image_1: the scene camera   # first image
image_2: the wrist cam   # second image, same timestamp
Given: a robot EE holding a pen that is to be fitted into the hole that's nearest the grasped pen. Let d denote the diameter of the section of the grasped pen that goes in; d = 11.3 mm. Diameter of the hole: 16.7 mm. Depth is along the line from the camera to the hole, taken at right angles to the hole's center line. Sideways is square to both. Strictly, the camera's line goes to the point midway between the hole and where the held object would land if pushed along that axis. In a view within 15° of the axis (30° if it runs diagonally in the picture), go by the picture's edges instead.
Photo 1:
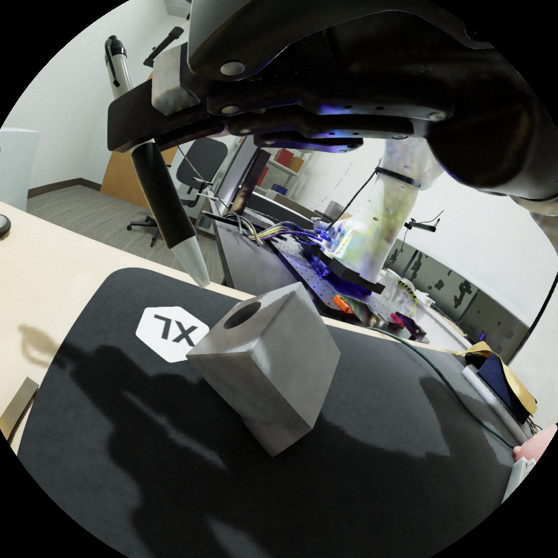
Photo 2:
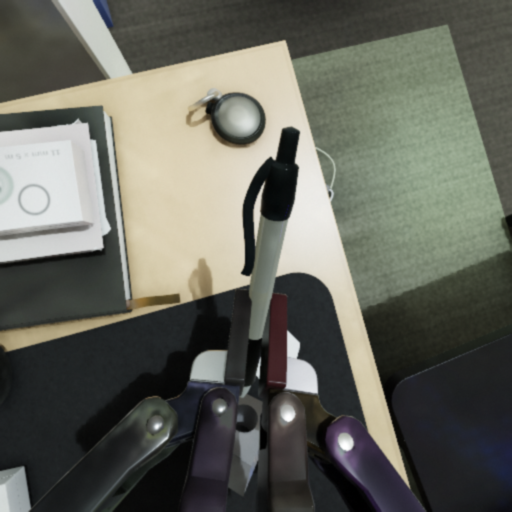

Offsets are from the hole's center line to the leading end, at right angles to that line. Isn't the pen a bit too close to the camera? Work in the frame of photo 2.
No
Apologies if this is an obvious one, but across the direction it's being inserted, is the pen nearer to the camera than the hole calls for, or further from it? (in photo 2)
further
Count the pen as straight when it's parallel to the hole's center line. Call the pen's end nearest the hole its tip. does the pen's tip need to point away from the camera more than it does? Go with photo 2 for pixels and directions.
no
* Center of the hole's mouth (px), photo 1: (242, 314)
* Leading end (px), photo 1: (206, 286)
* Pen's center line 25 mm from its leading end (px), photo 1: (173, 222)
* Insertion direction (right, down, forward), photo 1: [0.50, 0.84, 0.23]
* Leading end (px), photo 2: (241, 394)
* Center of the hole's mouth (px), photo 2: (244, 417)
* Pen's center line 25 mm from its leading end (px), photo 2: (246, 369)
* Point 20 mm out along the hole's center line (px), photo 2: (248, 397)
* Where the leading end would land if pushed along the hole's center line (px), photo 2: (238, 411)
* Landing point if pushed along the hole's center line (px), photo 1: (231, 323)
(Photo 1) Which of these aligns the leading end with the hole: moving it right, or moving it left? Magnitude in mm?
5 mm right
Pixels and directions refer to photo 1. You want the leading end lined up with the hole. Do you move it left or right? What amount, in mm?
5 mm right
